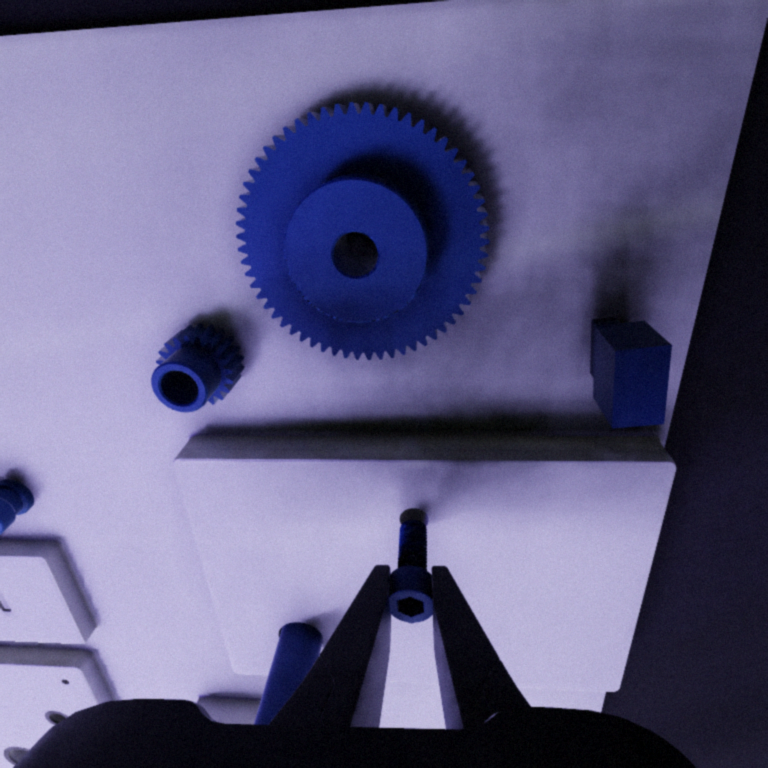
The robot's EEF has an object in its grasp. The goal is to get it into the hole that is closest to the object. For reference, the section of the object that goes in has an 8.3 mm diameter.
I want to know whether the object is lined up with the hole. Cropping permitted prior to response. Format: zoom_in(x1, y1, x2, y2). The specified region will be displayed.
zoom_in(360, 480, 490, 610)
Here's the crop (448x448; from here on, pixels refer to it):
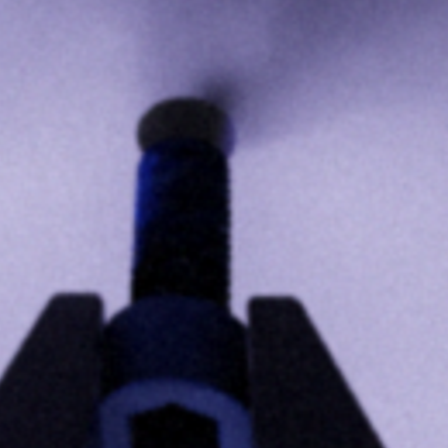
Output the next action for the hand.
It's lined up and straight, so guide it straight in.
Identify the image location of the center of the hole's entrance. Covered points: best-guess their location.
(186, 137)
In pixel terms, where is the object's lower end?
(183, 166)
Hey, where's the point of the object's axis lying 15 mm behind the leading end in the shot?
(178, 297)
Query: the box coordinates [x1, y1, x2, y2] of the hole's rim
[137, 99, 236, 174]
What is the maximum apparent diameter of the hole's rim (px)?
99
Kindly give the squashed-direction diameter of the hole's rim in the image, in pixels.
75
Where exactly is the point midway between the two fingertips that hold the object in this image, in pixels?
(162, 341)
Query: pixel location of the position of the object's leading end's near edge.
(184, 131)
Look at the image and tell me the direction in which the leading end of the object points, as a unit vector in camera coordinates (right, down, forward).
[0.08, -0.46, 0.89]
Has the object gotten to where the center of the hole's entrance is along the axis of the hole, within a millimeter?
No
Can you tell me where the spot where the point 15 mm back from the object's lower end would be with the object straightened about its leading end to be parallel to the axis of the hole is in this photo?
(177, 296)
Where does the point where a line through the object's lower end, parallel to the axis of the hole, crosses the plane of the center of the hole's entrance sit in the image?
(184, 137)
